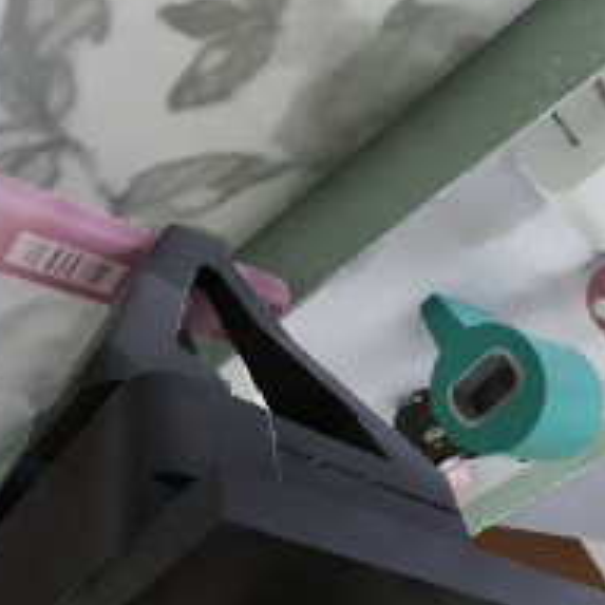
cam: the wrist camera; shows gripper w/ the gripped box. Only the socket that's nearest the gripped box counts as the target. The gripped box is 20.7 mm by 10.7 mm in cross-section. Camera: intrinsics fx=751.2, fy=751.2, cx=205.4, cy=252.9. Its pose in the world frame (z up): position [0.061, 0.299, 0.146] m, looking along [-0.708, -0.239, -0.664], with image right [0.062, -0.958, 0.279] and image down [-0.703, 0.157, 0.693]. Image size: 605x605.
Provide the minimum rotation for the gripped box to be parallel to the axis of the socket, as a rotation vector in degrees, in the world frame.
[6, -3, 0]
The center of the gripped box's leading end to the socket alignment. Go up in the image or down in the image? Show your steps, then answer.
Leading end at (268, 316), socket at (483, 387)
Gap along the axis ≈ 91.0 mm
Pushed straight in, it lands at (479, 366)
Its miss has a component of 19.0 px up in the image
Scale that way ≈ 3.15 px/mm
Offset = 19.0 / 3.15 = 6.0 mm
Answer: Down
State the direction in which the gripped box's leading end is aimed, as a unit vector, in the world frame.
[-0.51, -0.85, 0.11]
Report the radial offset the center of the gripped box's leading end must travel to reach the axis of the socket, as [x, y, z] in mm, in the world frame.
[-2.1, 1.3, 6.3]
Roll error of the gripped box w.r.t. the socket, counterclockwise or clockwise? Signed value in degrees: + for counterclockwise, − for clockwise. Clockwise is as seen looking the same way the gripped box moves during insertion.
-2
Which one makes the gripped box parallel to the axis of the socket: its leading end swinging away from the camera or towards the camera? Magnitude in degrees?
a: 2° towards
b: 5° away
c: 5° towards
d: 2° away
b
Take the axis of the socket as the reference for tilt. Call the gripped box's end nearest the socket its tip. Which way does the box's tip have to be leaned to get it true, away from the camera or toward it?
Away
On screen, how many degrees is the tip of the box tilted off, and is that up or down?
5°, down
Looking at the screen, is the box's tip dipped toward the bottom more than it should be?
Yes
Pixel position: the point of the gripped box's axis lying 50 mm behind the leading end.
(91, 255)
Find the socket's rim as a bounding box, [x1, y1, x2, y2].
[452, 353, 517, 420]
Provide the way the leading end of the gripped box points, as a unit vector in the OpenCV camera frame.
[0.81, 0.31, 0.49]
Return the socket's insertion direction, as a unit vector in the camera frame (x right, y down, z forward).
[0.79, 0.23, 0.57]
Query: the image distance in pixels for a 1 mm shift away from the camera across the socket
2.8
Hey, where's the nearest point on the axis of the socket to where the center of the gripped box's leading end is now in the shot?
(270, 341)
